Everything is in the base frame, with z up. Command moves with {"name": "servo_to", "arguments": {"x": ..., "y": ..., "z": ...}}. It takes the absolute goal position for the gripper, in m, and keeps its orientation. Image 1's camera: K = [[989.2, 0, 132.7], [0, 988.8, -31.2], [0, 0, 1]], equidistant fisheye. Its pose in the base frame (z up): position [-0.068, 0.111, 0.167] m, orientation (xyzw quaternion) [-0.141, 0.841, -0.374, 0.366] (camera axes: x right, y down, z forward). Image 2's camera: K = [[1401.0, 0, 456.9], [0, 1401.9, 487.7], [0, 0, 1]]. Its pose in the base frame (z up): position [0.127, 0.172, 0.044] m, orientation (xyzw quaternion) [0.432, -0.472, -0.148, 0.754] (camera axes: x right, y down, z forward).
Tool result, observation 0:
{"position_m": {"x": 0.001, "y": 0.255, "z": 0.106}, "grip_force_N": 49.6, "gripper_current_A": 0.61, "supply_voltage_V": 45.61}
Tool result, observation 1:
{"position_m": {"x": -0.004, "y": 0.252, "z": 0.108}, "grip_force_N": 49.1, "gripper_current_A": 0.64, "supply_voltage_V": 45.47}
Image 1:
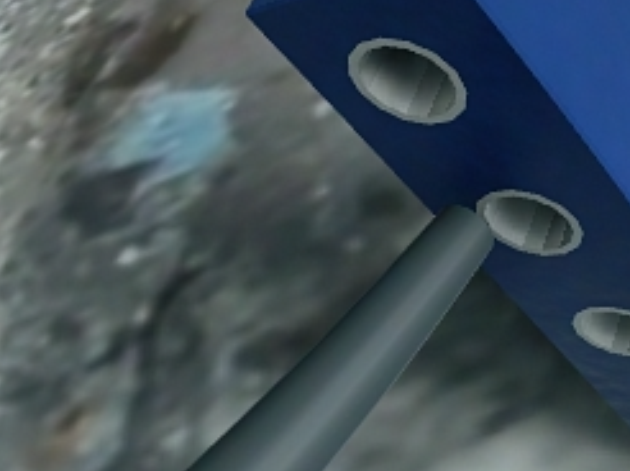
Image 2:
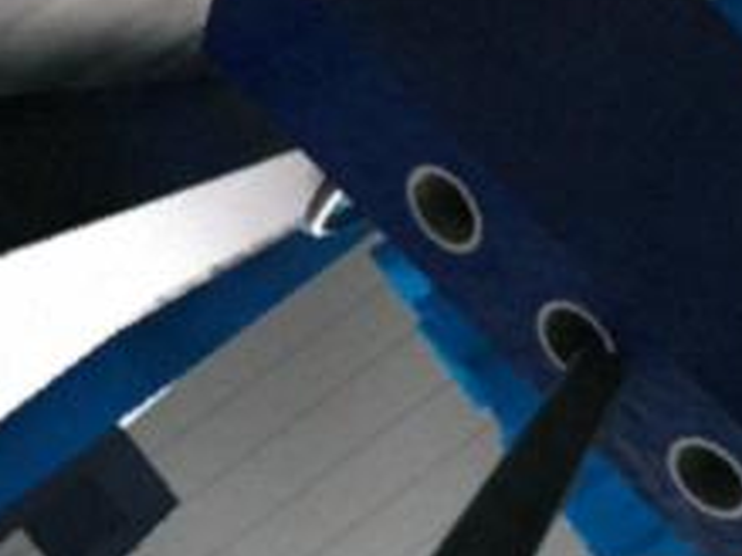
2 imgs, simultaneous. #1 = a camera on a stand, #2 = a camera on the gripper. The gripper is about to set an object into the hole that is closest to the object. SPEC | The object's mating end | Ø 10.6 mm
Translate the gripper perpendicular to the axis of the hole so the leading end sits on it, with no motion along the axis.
{"name": "servo_to", "arguments": {"x": -0.010, "y": 0.252, "z": 0.104}}
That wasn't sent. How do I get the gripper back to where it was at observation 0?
{"name": "servo_to", "arguments": {"x": 0.001, "y": 0.255, "z": 0.106}}
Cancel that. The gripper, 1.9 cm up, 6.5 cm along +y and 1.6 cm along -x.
{"name": "servo_to", "arguments": {"x": -0.020, "y": 0.317, "z": 0.127}}
